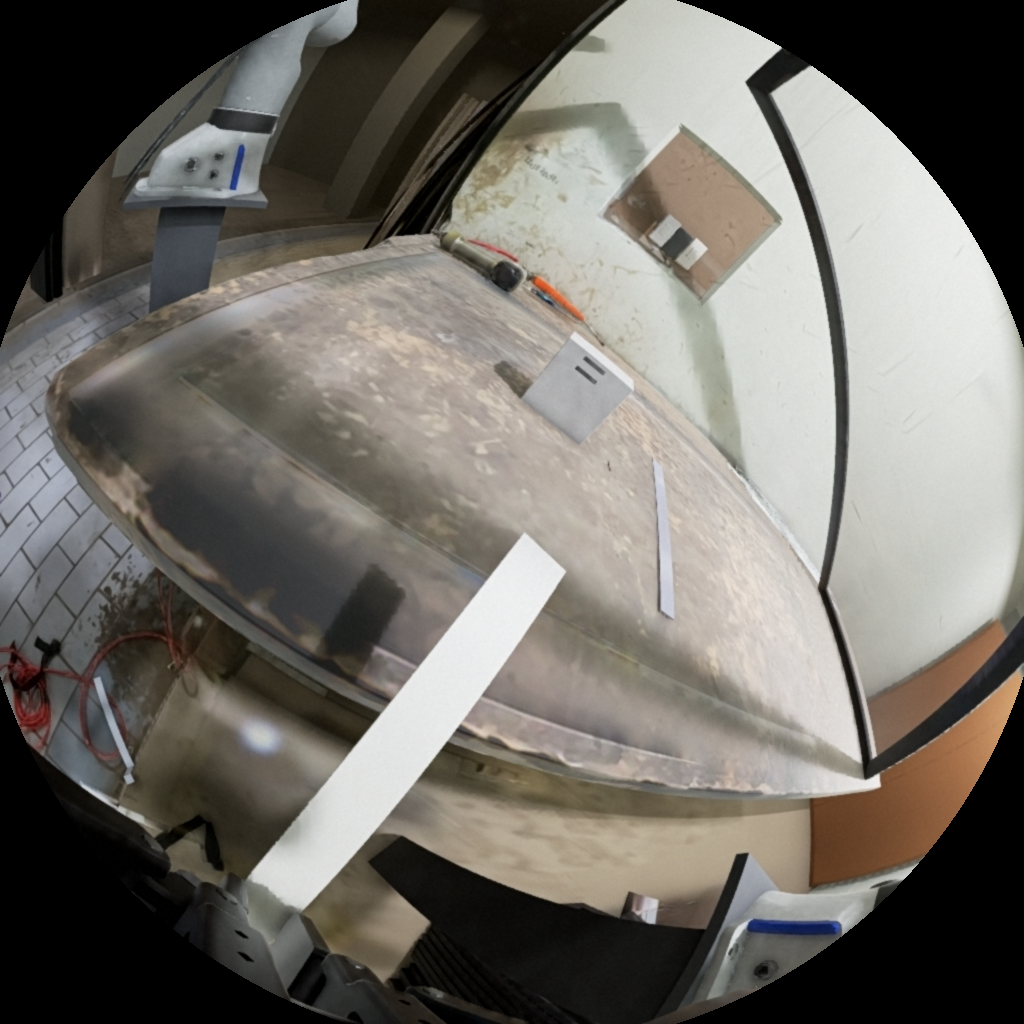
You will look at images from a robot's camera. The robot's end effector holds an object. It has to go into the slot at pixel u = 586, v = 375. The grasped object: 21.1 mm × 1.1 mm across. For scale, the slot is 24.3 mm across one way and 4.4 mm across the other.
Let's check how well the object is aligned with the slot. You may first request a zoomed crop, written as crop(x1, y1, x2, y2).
crop(330, 280, 820, 770)
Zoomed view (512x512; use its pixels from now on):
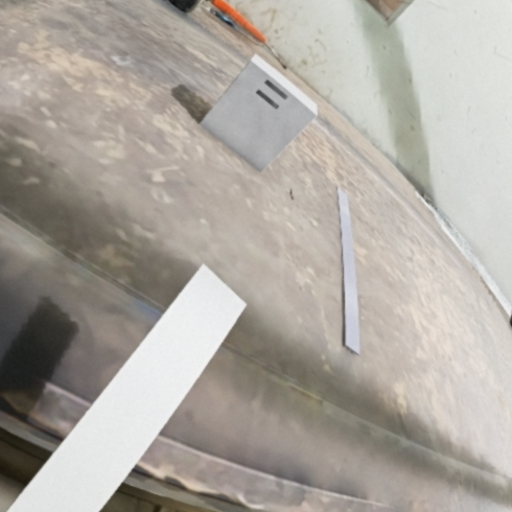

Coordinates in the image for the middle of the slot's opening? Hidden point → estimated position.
x=267, y=99

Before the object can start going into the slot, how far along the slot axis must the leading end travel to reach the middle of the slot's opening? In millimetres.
Can't tell exactly from this far: probably 221 to 258 mm. A closer look would help.

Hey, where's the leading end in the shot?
x=224, y=284

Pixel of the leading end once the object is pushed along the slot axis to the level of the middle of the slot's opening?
x=280, y=90

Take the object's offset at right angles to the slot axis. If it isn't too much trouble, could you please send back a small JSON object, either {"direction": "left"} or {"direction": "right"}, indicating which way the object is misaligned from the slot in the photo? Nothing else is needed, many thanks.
{"direction": "right"}

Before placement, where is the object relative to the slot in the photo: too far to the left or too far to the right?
It's too far to the right.

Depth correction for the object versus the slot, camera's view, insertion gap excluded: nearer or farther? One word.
farther

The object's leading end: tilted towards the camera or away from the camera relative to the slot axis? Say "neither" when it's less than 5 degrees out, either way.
Towards

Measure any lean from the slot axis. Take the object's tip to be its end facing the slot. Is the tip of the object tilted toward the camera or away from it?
toward

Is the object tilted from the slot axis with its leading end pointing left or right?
Right

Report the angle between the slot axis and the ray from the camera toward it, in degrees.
17

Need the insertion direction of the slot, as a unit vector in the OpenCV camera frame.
[0.27, -0.59, 0.76]
